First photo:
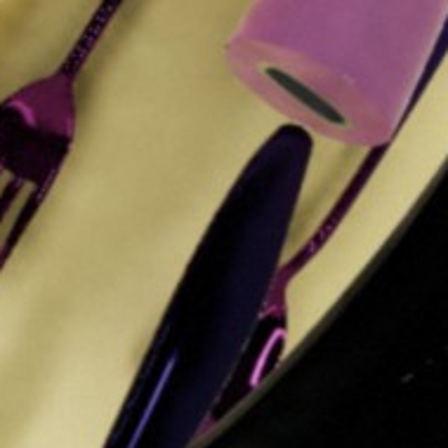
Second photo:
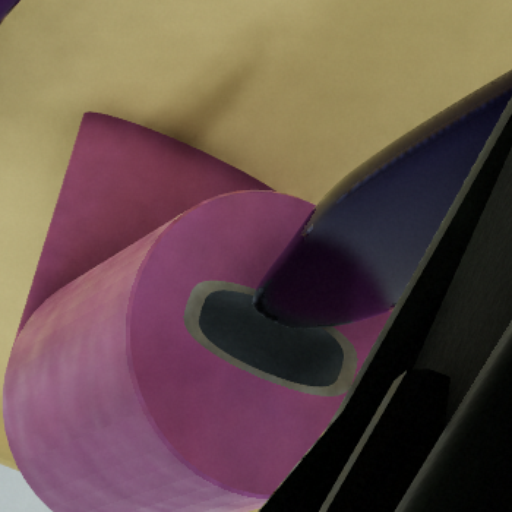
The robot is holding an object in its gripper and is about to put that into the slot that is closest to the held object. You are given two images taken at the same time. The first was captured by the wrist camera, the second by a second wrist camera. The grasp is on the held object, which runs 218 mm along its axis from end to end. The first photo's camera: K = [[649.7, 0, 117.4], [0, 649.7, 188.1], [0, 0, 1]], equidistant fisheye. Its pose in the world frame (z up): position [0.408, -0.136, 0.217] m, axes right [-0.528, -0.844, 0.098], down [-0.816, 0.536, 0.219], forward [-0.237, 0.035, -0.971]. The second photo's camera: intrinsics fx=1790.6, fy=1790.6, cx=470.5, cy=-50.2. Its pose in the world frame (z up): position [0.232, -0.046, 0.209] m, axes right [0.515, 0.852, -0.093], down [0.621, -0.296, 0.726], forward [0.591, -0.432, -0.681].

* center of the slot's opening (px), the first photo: (306, 96)
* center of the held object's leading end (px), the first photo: (300, 126)
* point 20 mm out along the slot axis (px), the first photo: (257, 184)
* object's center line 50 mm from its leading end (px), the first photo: (189, 359)
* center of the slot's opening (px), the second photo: (272, 338)
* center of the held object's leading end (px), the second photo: (276, 311)
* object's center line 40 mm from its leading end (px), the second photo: (425, 217)
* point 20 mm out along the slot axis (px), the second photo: (352, 303)
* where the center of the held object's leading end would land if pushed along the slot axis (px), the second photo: (257, 320)
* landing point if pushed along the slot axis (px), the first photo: (312, 104)

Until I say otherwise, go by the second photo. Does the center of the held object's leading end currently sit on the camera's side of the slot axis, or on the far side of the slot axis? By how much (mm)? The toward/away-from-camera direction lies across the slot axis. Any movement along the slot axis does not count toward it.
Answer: camera's side, 0.9 mm

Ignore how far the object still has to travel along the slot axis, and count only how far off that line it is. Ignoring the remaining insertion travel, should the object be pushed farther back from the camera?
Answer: Yes.

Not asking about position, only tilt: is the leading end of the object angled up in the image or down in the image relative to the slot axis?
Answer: down

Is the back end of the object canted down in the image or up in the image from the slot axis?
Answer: up

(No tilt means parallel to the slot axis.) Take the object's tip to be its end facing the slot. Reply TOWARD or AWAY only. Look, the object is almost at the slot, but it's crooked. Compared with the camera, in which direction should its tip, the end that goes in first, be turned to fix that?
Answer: TOWARD

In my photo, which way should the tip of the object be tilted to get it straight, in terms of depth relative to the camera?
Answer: Toward the camera
